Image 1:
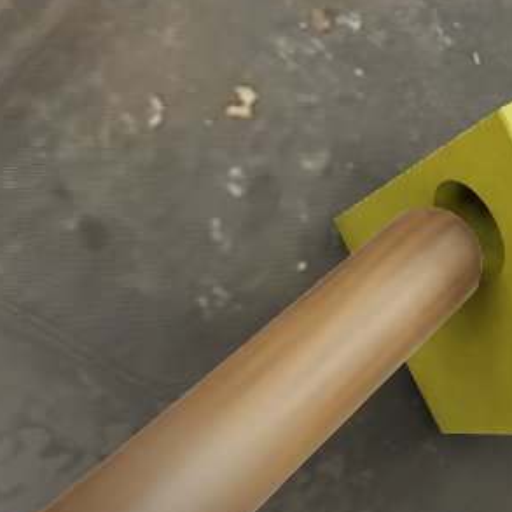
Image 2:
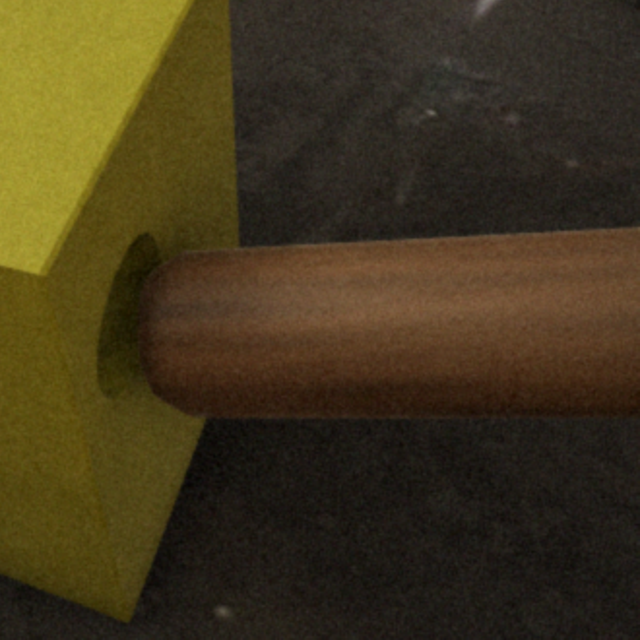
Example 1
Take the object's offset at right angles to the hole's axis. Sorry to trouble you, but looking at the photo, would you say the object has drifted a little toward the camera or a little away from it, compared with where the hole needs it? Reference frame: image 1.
away
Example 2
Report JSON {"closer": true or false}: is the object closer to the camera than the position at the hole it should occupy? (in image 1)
{"closer": false}
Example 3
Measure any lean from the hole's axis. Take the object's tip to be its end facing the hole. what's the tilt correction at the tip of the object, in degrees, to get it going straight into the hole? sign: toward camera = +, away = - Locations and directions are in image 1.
+11°
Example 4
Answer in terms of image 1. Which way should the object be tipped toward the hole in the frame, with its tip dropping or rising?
dropping
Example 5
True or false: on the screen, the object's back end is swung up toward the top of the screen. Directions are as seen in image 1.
False
